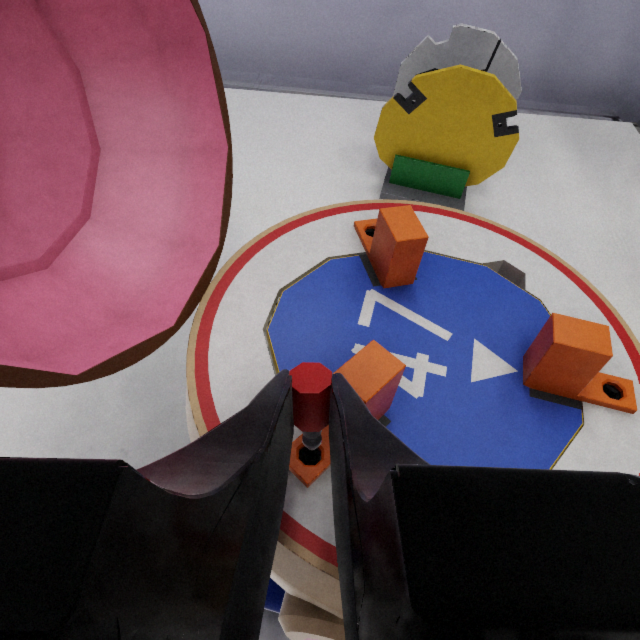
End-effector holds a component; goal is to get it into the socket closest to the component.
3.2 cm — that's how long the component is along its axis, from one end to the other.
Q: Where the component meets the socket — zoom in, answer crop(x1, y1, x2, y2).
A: crop(260, 370, 400, 510)
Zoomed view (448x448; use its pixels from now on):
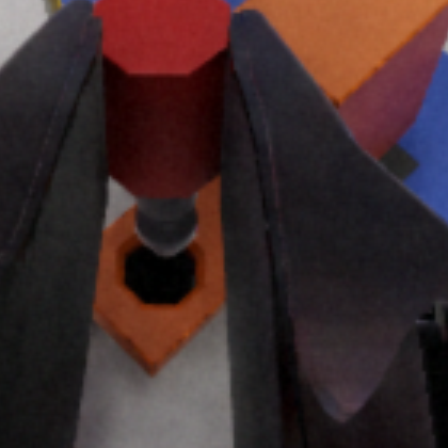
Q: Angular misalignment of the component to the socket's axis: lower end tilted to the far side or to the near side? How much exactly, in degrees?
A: near side, 11 degrees
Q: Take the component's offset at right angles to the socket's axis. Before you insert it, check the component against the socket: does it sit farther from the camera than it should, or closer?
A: Closer
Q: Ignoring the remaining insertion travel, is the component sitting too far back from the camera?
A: No.
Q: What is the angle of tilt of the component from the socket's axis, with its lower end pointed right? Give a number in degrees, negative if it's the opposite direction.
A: +7
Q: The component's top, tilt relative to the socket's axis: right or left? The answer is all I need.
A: left
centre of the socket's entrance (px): (160,267)
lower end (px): (167,248)
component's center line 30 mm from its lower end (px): (161,34)
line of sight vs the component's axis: 37 degrees
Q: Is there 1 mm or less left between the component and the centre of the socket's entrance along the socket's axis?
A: no
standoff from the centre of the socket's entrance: 9 mm
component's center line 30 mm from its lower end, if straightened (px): (194,92)
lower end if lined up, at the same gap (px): (167,226)
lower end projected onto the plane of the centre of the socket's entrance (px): (160,287)
